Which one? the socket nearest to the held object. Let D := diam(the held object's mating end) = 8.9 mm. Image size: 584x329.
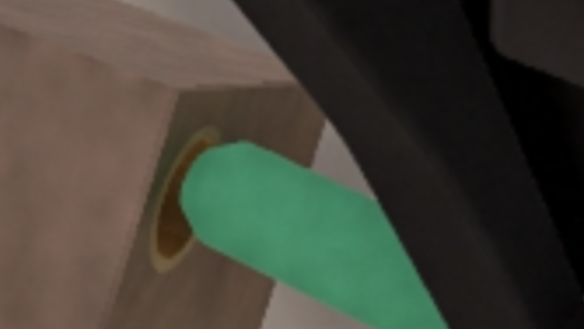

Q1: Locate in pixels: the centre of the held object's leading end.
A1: (199, 179)

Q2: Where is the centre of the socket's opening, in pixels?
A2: (186, 199)

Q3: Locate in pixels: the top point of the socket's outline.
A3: (208, 139)

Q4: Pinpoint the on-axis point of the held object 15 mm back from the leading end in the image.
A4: (361, 257)

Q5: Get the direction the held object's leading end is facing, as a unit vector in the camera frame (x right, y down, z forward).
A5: [-0.81, -0.37, 0.46]

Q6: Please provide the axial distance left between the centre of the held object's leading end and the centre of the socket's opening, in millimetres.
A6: 1

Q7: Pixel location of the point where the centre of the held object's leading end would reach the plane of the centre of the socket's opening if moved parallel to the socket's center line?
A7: (186, 174)

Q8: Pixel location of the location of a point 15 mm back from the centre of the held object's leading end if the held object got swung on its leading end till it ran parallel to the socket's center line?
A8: (371, 244)

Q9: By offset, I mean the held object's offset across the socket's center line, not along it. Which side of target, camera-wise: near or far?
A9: Near.

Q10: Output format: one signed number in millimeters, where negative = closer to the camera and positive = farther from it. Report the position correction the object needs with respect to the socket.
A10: 2

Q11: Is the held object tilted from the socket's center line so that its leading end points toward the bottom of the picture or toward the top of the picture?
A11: Up

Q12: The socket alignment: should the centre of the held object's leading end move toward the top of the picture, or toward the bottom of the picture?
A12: Down
